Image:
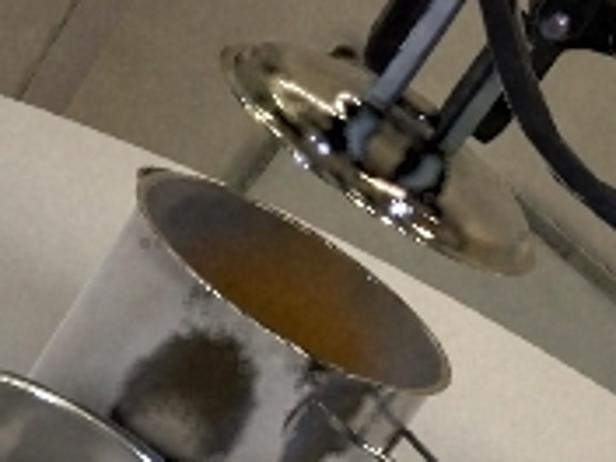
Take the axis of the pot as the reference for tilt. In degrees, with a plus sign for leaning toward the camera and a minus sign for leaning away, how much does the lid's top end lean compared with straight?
+2°

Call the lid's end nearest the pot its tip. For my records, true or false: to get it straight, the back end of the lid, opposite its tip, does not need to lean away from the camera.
False
